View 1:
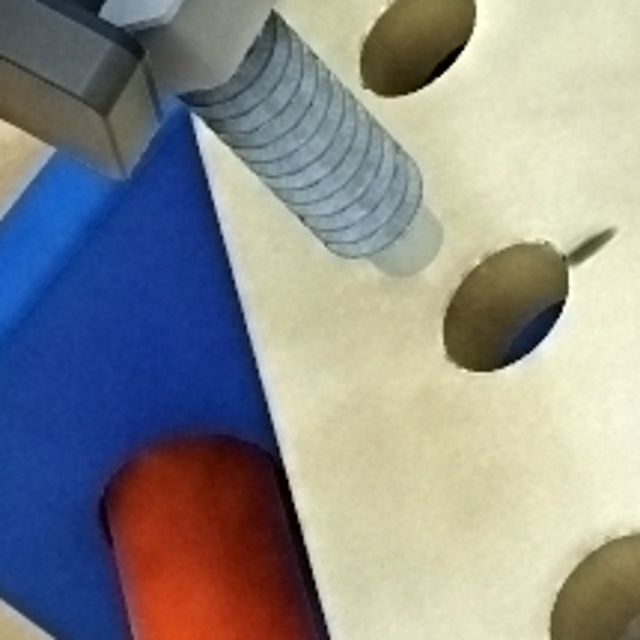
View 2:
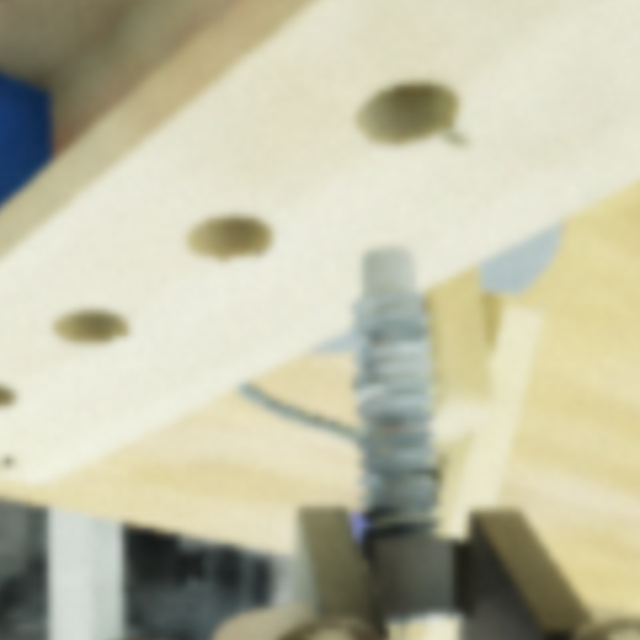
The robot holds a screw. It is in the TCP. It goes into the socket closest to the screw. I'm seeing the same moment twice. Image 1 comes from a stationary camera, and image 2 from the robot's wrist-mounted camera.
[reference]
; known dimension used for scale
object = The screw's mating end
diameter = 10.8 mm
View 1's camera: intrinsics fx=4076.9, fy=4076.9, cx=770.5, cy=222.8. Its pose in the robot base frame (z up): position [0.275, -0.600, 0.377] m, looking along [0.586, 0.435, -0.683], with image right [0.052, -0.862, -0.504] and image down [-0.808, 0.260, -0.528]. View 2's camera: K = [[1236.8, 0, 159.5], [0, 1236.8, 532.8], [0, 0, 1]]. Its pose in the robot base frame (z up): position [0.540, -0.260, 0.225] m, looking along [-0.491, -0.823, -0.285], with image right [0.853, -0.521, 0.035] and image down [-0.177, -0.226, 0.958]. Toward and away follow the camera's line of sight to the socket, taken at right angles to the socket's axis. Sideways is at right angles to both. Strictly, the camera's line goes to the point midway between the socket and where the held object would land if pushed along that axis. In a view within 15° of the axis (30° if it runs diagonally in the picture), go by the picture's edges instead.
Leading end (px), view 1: x=410, y=245
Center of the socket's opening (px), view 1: x=503, y=305
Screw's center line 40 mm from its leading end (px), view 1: x=191, y=16
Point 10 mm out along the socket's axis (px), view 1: x=444, y=250
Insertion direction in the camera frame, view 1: [0.50, 0.53, 0.68]
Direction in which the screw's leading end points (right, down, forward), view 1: [0.39, 0.48, 0.79]
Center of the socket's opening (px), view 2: x=408, y=115
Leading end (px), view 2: x=387, y=254
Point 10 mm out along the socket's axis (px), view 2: x=414, y=178
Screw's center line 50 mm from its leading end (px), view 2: x=405, y=611
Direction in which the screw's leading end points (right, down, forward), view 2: [-0.03, -0.99, 0.12]
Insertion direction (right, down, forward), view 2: [-0.04, -0.96, 0.28]
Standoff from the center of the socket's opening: 18.5 mm
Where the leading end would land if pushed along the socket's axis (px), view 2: x=376, y=139
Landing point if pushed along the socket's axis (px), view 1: x=522, y=349

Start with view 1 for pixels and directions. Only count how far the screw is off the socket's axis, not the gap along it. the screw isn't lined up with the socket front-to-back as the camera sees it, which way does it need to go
back, away from the camera

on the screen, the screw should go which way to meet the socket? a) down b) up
b

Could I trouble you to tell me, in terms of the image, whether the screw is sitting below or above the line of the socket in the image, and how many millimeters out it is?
Below, 1.9 mm

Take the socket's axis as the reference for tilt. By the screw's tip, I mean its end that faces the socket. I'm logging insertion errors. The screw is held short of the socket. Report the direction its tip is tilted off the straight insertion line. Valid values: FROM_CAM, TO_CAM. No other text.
FROM_CAM

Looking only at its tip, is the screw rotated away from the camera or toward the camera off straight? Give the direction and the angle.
Away from the camera, 9°
